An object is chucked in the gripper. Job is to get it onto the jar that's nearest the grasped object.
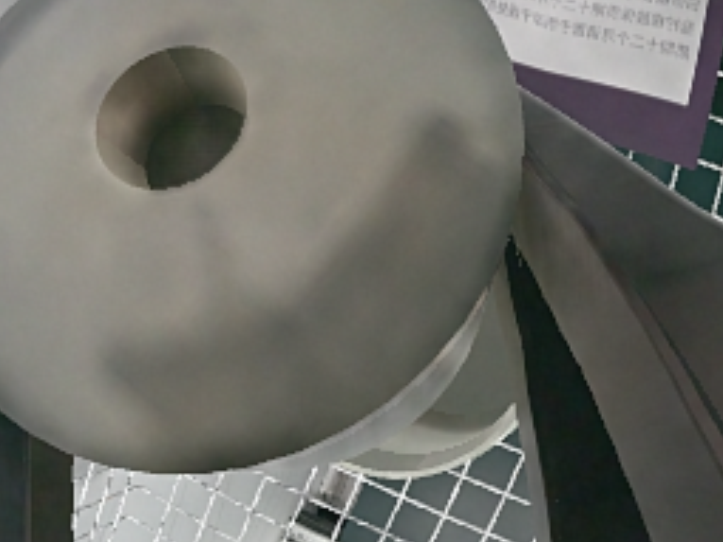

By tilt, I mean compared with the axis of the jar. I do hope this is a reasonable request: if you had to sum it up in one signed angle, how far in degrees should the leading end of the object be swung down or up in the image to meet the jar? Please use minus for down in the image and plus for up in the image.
+14°

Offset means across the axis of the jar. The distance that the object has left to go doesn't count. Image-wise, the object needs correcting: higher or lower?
Lower

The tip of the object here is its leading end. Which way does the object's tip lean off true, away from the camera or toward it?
Away

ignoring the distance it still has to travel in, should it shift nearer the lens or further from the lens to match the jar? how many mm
nearer the lens, 7.2 mm

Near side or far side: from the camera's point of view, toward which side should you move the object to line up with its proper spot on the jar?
Near side
